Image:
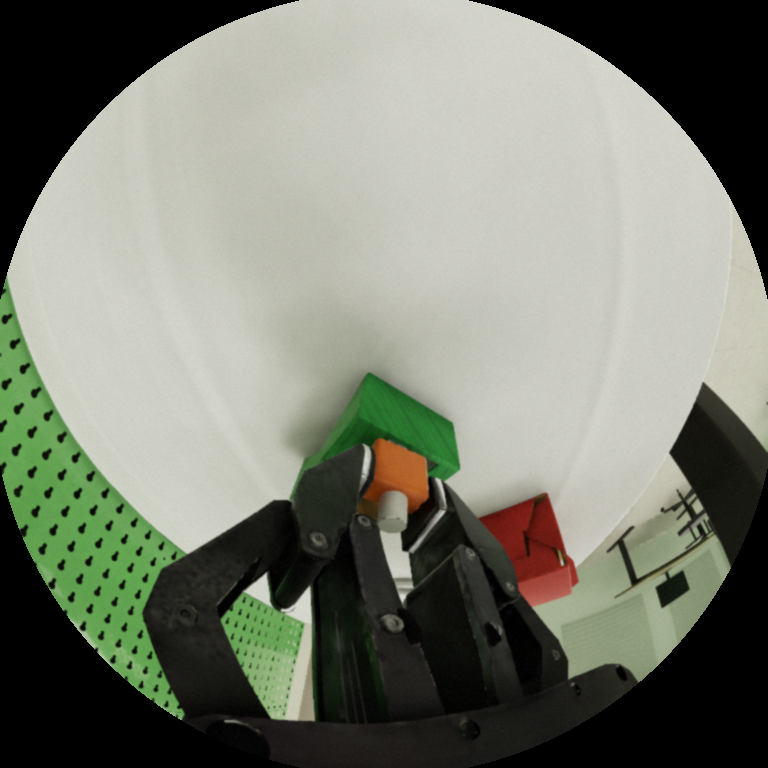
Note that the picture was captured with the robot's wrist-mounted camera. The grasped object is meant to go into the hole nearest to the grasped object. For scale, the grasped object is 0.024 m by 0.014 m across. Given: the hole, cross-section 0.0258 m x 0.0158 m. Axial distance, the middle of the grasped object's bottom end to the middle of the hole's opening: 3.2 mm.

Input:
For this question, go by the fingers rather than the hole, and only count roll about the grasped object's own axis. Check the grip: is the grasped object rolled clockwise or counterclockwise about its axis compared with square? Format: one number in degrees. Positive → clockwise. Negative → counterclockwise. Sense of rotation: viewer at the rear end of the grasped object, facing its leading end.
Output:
-3

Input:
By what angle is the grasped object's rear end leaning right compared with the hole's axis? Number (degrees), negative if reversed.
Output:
1

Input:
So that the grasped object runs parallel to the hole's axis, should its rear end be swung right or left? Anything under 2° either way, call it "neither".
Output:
neither

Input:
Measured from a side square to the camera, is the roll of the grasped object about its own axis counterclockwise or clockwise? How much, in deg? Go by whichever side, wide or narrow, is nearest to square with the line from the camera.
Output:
Clockwise, 26°

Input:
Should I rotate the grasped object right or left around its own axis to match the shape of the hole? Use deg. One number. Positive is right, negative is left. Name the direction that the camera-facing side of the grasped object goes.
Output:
7

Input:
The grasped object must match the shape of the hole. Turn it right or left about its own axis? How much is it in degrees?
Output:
Right, 7°

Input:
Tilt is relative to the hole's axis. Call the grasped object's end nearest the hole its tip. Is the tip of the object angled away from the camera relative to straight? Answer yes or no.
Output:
yes

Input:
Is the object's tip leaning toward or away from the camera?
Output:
It's leaning away from the camera.

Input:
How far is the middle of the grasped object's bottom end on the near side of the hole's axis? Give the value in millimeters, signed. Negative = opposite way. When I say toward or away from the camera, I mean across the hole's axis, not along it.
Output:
7.9

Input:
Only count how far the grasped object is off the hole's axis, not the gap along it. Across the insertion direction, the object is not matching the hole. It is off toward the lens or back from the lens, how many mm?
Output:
Toward the lens, 7.9 mm.

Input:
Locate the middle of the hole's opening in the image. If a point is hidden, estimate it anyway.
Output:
[403, 462]

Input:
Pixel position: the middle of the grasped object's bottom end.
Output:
[396, 456]

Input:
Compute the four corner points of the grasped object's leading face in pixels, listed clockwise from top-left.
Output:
[378, 435], [427, 456], [411, 474], [365, 455]

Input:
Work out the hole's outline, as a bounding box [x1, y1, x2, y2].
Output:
[369, 440, 437, 482]

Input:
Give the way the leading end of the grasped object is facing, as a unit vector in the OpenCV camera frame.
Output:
[0.07, -0.44, 0.90]

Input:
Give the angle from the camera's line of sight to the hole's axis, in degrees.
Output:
49°

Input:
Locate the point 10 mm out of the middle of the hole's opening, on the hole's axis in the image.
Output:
[403, 480]

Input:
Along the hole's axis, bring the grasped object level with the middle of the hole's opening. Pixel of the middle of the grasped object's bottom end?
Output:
[396, 450]

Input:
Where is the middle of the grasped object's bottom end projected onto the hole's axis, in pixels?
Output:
[403, 468]

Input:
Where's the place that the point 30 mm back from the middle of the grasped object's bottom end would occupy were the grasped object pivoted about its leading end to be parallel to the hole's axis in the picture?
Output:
[391, 517]
